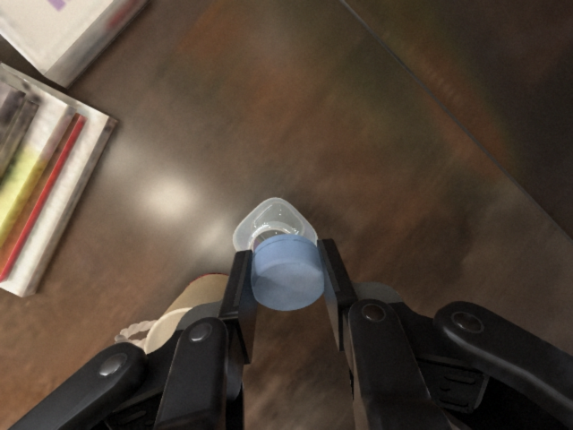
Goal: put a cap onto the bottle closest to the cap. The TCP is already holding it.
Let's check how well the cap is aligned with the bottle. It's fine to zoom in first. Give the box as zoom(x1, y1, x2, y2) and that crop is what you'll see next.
zoom(220, 190, 360, 330)
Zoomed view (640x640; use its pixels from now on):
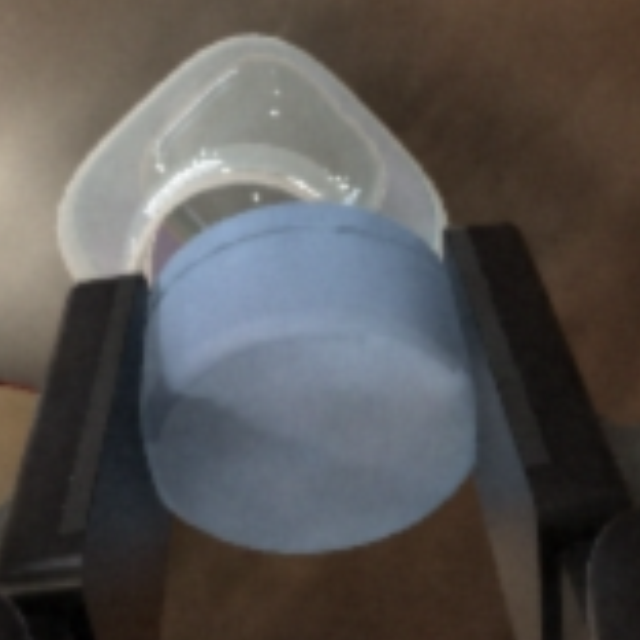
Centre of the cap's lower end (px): (301, 323)
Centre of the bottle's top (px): (243, 294)
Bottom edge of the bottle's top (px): (243, 412)
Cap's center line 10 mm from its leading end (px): (309, 401)
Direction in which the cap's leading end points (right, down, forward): [-0.07, -0.54, 0.84]
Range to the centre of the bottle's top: 12.0 cm
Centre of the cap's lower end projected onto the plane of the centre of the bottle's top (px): (299, 291)
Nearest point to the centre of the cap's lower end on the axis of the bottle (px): (238, 326)
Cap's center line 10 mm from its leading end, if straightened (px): (304, 349)
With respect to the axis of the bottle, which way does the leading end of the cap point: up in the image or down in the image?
Up
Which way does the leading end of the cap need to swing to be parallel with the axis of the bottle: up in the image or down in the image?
Down
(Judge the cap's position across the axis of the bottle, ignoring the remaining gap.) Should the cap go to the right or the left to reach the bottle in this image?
The left
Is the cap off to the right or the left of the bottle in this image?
The right
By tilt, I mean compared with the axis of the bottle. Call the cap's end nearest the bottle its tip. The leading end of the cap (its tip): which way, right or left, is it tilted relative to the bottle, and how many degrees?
Left, 3°
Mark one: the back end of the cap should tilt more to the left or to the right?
left
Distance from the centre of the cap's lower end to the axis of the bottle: 6.3 mm
